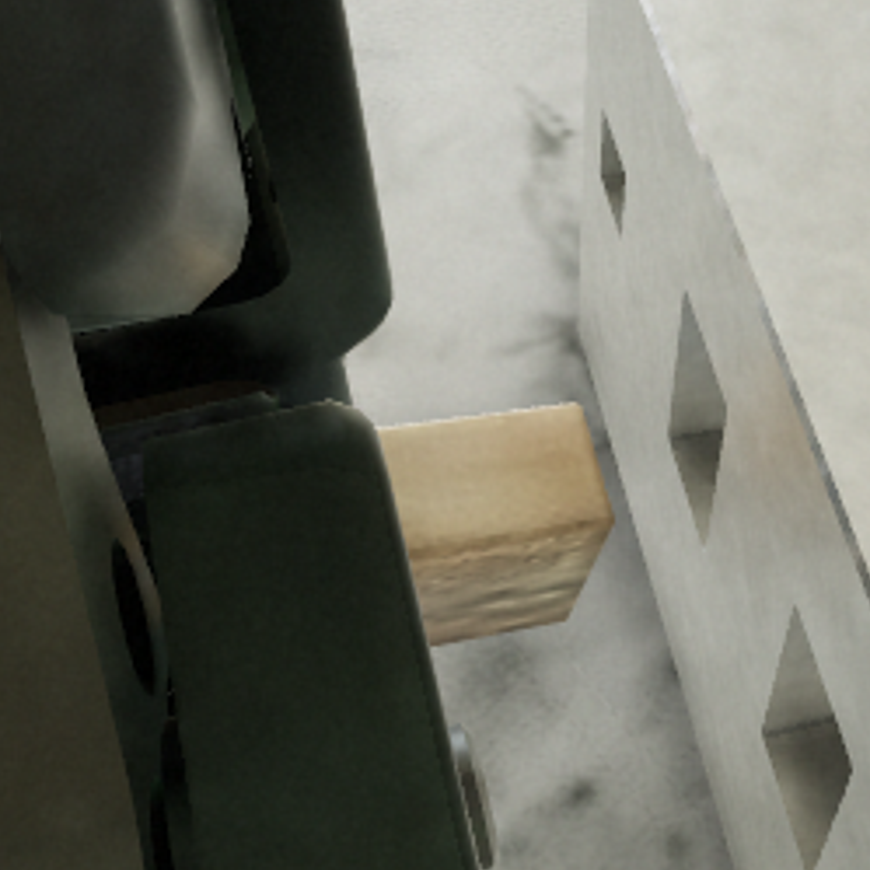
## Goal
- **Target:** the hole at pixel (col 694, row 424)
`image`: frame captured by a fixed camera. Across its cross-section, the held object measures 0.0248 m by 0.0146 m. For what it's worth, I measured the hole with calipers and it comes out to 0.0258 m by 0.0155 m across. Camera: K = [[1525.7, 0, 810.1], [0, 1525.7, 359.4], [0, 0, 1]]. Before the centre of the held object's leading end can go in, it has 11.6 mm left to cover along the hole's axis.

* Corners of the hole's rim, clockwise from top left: [684, 283], [727, 408], [704, 554], [667, 436]

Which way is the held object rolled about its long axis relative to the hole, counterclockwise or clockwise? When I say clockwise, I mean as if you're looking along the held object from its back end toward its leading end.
Clockwise

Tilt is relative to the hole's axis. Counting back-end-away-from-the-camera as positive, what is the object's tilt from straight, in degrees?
-9 degrees

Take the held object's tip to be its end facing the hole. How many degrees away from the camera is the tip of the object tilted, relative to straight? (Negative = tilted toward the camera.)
9°

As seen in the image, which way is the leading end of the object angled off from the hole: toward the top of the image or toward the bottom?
bottom

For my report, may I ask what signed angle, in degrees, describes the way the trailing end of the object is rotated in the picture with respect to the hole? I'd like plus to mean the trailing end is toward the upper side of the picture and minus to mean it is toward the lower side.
+2°
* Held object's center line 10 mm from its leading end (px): [484, 530]

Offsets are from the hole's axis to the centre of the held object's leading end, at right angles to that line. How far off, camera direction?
13.9 mm too far from the camera.

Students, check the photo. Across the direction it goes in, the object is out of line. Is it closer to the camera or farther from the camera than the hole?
Farther
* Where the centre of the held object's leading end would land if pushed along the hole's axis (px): [680, 495]
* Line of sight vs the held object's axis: 73°
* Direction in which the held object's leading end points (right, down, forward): [0.89, -0.11, 0.44]
